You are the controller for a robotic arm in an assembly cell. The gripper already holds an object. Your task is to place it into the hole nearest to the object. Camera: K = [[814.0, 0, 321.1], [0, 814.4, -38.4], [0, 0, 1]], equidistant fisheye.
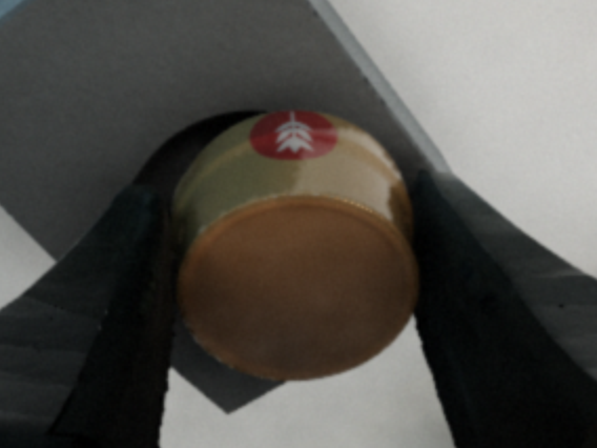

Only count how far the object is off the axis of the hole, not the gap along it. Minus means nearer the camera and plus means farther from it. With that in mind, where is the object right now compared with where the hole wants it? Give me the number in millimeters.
-3.5 mm

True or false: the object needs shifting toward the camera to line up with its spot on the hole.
False

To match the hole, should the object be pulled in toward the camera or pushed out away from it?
Pushed out

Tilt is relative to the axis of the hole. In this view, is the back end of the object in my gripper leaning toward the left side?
Yes

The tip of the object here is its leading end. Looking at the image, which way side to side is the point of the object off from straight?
Right

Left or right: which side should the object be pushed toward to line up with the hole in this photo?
left

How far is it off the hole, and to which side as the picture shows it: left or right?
6.8 mm to the right

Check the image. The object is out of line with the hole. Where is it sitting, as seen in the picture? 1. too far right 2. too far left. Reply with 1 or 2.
1
